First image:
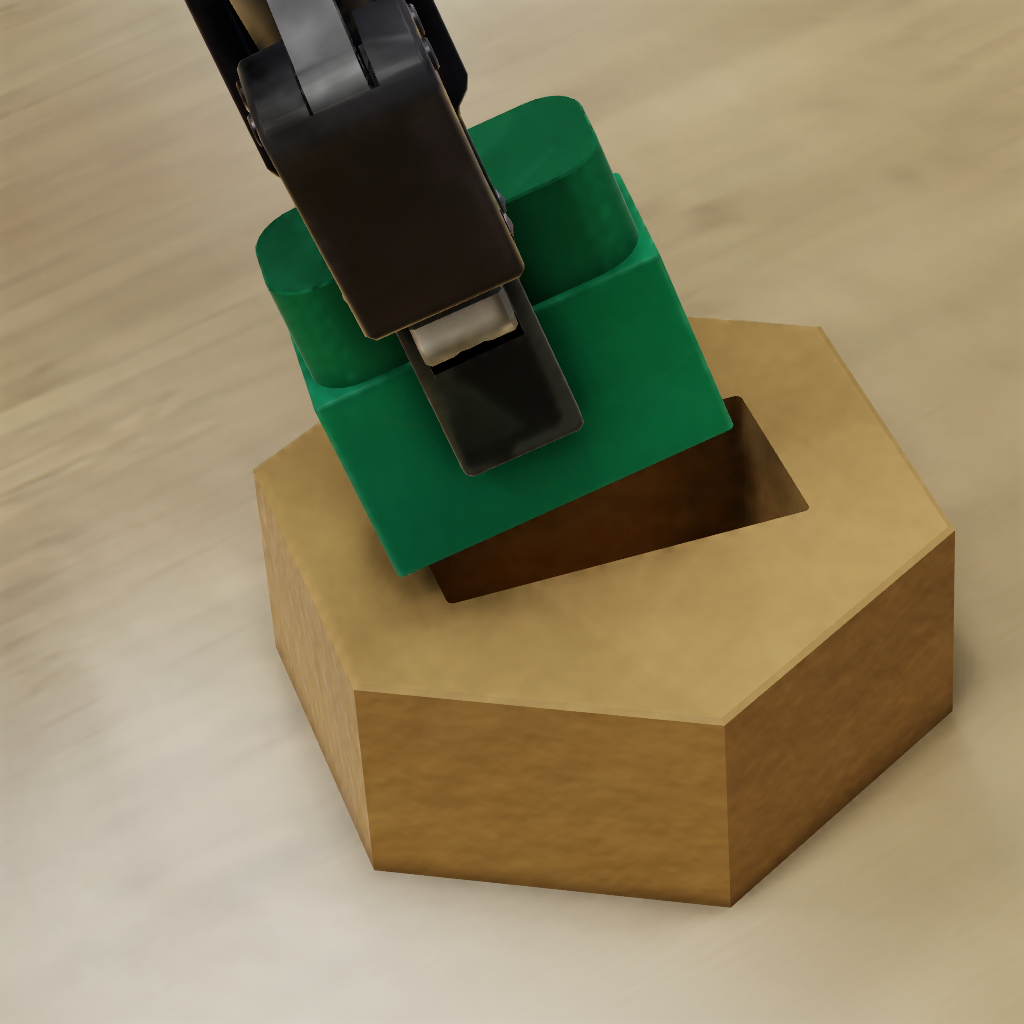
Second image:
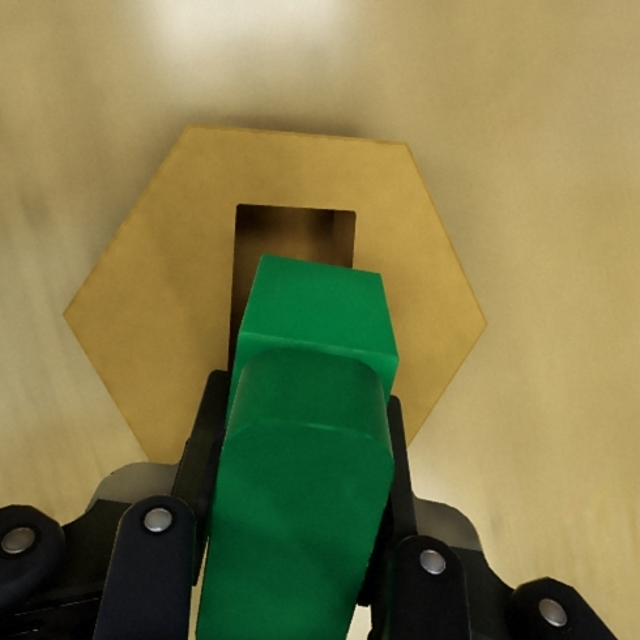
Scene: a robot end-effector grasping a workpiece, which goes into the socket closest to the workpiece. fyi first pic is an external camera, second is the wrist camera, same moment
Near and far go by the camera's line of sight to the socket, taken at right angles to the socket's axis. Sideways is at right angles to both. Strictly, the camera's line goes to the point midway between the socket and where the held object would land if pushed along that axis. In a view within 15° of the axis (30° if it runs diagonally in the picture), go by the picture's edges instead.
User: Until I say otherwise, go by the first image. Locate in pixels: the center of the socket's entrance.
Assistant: (598, 496)

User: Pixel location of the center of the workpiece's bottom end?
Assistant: (547, 457)

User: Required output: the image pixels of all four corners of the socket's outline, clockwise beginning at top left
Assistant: (388, 484), (739, 394), (811, 509), (448, 604)

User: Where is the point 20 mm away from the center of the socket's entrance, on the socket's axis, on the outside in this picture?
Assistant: (592, 408)

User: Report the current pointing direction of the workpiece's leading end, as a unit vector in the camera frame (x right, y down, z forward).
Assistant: [0.36, 0.75, 0.56]

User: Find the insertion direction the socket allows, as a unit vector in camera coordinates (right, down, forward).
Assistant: [0.06, 0.77, 0.64]

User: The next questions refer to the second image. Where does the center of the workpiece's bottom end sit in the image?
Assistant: (301, 366)

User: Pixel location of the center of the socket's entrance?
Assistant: (290, 320)

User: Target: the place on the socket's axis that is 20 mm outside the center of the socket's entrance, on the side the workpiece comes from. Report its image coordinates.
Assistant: (298, 340)

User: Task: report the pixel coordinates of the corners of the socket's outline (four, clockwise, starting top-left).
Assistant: (236, 203), (356, 210), (340, 428), (224, 430)

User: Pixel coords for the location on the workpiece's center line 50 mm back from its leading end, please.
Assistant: (290, 523)

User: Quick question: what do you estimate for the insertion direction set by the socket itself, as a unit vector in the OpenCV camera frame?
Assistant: [-0.18, -0.10, 0.98]

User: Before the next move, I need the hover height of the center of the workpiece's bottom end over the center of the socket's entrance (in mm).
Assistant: 13.5 mm

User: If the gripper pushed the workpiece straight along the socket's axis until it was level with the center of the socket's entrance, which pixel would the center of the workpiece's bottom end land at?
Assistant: (296, 351)

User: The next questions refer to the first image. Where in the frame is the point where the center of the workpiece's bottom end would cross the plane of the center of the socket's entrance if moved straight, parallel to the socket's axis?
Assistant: (551, 517)

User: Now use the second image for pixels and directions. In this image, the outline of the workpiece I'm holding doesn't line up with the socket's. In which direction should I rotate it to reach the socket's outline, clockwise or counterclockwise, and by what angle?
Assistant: Counterclockwise, 5°.

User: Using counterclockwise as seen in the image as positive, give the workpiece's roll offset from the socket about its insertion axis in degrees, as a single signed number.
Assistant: -5

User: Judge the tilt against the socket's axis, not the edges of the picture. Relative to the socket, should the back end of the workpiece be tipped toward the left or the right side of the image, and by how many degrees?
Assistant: Toward the right side, 14 degrees

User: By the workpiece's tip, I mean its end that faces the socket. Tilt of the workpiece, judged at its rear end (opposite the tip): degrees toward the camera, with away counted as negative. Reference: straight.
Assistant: -11°

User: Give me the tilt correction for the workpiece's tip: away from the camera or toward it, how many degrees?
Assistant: Away from the camera, 11°

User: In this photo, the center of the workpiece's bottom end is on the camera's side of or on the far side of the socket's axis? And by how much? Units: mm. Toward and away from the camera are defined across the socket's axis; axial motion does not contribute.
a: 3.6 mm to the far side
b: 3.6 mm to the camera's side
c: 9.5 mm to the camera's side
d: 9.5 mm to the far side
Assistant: d

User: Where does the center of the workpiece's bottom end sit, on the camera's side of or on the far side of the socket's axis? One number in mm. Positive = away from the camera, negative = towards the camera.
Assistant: 9.5

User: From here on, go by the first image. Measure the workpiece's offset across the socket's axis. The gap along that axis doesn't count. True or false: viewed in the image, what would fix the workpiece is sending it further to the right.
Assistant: True

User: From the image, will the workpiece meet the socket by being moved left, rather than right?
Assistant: No
